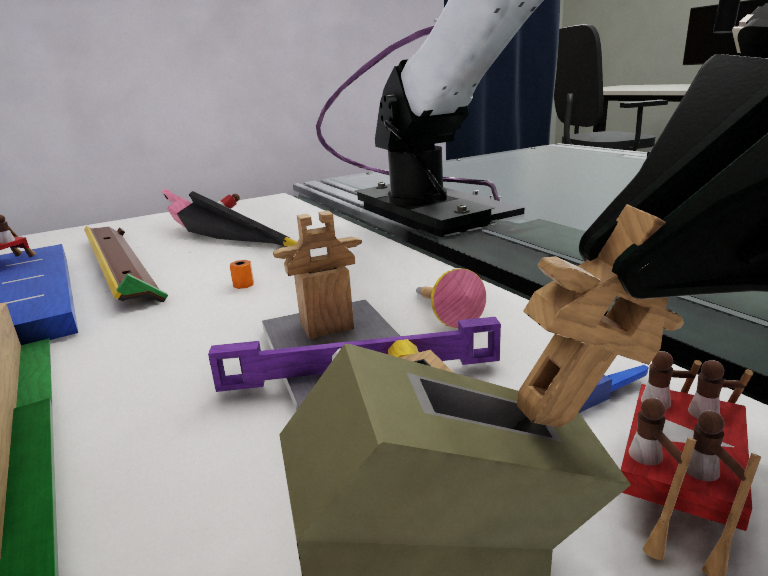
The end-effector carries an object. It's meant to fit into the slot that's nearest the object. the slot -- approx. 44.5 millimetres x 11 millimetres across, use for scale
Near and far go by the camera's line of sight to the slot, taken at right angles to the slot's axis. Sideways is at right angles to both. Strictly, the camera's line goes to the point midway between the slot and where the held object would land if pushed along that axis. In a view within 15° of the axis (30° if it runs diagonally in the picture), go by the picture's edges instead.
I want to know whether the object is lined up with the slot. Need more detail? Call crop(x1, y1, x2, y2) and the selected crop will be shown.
crop(250, 180, 620, 550)
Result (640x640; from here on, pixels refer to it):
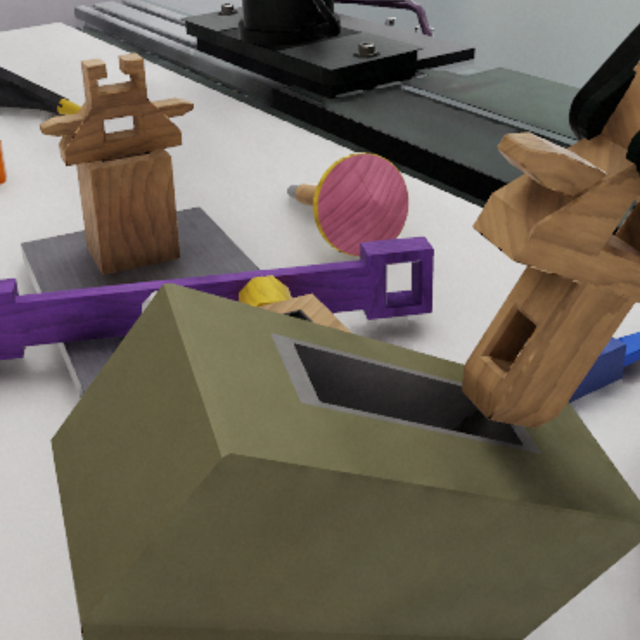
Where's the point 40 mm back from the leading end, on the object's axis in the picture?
(637, 198)
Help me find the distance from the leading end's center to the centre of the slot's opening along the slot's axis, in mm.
2.2 mm
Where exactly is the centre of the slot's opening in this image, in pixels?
(415, 397)
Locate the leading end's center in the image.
(497, 410)
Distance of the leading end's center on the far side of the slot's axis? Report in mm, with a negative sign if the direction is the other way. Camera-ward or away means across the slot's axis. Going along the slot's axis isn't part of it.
13.5
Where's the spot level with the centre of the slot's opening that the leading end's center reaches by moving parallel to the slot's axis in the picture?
(488, 418)
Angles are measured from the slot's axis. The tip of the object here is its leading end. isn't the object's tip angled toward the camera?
yes
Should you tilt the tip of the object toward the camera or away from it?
away
